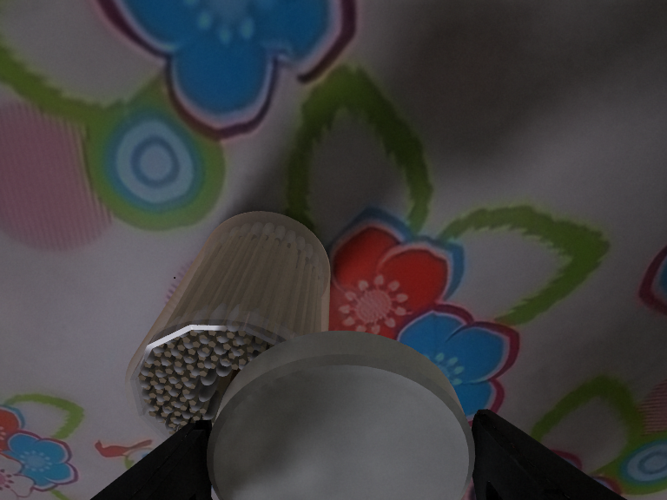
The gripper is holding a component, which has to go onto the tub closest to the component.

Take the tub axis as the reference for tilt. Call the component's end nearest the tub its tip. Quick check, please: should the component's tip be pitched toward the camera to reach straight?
Yes
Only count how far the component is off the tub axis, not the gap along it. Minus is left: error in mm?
28.9 mm
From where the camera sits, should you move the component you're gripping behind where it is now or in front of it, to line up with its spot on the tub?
Behind
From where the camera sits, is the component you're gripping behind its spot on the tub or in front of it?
In front
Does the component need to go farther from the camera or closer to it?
Farther from the camera, by 11.9 mm.
